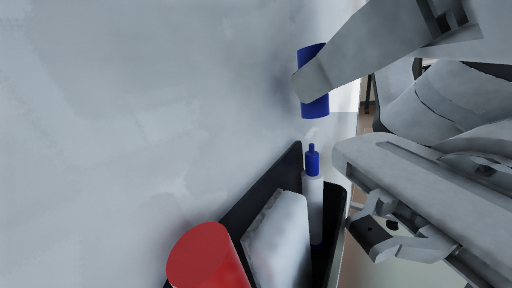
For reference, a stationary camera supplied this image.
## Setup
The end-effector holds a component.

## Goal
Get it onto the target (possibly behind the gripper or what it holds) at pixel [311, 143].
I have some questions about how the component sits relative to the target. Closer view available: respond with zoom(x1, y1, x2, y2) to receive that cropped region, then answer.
zoom(260, 80, 360, 180)
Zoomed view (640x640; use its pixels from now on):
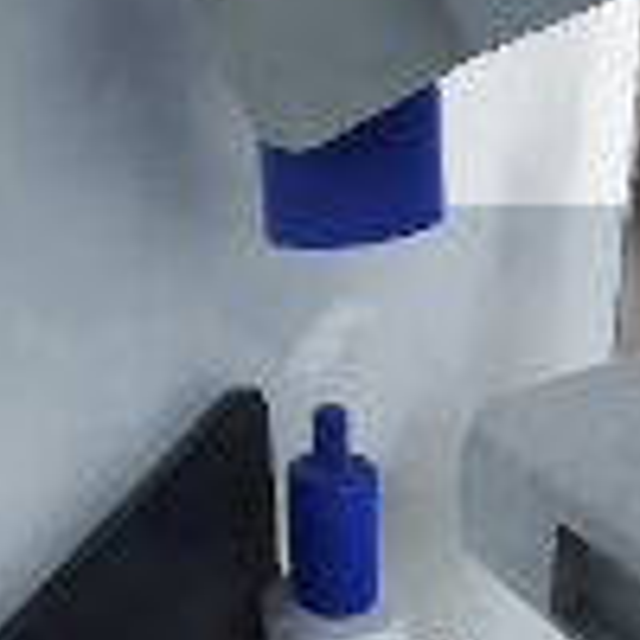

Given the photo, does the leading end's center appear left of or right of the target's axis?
right

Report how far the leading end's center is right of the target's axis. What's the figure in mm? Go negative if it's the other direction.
3
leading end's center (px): (351, 223)
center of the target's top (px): (329, 407)
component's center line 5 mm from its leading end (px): (348, 178)
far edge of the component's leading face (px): (349, 202)
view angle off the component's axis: 75°
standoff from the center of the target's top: 23 mm
